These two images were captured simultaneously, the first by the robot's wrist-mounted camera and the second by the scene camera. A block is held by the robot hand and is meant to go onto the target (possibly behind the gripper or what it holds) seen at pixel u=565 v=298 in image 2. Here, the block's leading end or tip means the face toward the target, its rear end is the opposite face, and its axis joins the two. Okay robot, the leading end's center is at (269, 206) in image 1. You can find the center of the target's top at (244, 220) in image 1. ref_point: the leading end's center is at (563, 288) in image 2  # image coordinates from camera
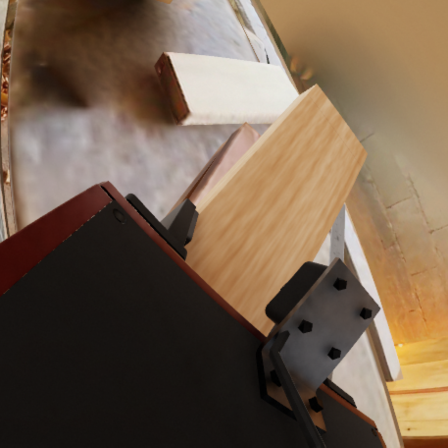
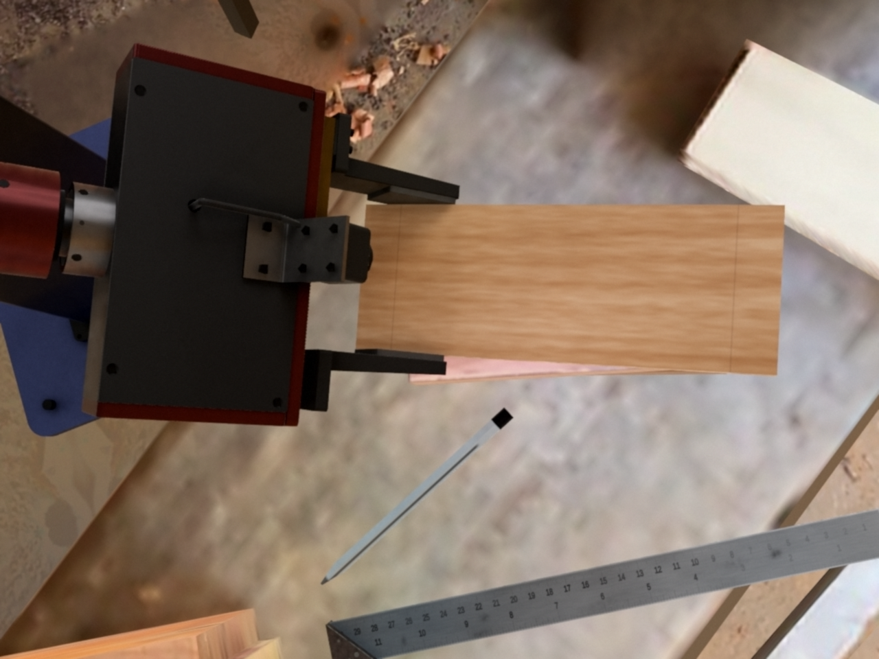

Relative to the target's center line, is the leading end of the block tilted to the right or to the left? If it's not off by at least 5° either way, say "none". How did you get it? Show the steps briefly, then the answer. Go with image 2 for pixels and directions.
Leading end at (563, 288)
20 mm back along its center line: (555, 283)
If it were straight, that would be at (562, 280)
The difference has a component of 7.4 px to the left
At about 2.15 px/mm, that's 7.4 / 2.15 = 3.4 mm
Its rear end leans asin(3.4 / 20) = 10° that way, so its leading end points to the right
Answer: Right

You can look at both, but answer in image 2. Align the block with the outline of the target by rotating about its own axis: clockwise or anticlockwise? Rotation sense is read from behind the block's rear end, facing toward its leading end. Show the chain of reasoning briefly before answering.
Across its leading end, its midline runs from (558, 363) to (567, 213)
Matched to the target, that would run from (568, 363) to (558, 214)
So it's rolled about 8° clockwise
Answer: Anticlockwise

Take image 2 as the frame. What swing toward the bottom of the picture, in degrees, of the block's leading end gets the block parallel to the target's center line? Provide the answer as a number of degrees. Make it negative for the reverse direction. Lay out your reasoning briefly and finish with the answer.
Leading end at (563, 288)
20 mm back along its center line: (555, 283)
If it were straight, that would be at (562, 280)
The difference has a component of 2.0 px toward the bottom of the picture
At about 2.1 px/mm, that's 2.0 / 2.1 = 1.0 mm
Its rear end leans asin(1.0 / 20) = 3° that way, so its leading end points toward the top of the picture
Answer: 3

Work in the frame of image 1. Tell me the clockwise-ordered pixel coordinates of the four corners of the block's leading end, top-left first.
(298, 95), (348, 161), (221, 364), (125, 280)

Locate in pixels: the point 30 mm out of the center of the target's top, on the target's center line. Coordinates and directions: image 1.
(271, 205)

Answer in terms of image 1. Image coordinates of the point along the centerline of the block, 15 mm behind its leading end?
(284, 202)

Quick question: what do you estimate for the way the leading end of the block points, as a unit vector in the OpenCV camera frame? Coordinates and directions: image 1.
[-0.54, 0.29, 0.79]

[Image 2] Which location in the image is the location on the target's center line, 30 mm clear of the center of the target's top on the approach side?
(565, 289)

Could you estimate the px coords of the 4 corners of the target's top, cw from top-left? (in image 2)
(401, 238), (729, 211), (743, 363), (407, 383)

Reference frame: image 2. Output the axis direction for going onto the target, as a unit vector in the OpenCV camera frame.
[0.15, 0.12, 0.98]

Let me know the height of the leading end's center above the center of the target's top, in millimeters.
29.1

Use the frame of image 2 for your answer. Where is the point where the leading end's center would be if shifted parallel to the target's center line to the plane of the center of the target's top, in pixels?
(564, 297)

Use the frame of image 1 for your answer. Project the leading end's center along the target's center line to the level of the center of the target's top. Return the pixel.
(243, 220)

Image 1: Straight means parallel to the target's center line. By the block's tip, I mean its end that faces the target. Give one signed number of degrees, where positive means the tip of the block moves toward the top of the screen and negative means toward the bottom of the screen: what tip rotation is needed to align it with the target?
-7
